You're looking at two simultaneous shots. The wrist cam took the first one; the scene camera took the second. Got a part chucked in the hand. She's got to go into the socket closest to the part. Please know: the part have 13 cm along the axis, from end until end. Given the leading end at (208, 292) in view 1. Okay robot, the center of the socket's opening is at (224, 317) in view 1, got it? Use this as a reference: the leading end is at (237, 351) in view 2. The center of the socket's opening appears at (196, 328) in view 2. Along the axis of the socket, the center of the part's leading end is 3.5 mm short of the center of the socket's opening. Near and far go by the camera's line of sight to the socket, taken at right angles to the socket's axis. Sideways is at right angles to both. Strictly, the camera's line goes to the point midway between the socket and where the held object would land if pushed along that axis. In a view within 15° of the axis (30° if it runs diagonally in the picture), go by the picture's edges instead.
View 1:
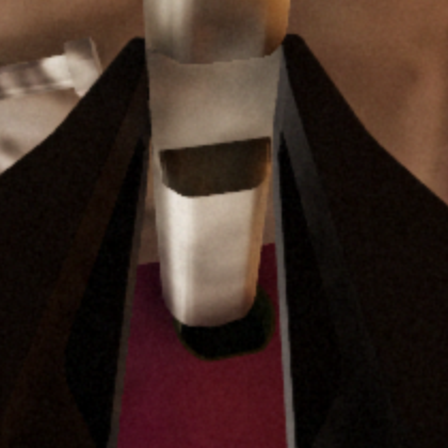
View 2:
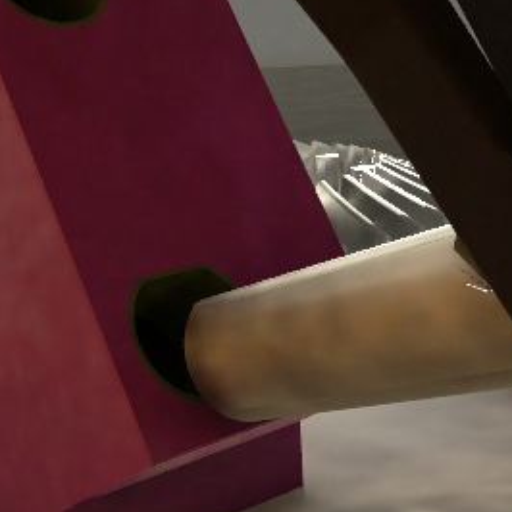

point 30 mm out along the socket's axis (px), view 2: (323, 245)
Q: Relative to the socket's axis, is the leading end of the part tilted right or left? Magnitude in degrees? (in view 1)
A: right, 1°
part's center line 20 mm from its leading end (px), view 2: (330, 330)
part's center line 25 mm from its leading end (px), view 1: (209, 233)
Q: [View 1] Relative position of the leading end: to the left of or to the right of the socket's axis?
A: left
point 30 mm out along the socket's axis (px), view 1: (228, 278)
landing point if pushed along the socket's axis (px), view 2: (223, 359)
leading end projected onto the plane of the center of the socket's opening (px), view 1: (208, 297)
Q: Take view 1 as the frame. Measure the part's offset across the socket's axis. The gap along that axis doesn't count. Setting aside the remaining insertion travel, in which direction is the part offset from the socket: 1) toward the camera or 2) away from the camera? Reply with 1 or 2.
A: 2
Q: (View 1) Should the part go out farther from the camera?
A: No
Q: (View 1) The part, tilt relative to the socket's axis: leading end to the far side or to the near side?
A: near side
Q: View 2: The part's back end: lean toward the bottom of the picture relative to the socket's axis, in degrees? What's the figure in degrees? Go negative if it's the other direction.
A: 10
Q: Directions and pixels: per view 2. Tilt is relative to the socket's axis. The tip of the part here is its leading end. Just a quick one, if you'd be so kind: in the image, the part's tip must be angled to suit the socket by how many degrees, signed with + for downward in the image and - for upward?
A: +10°
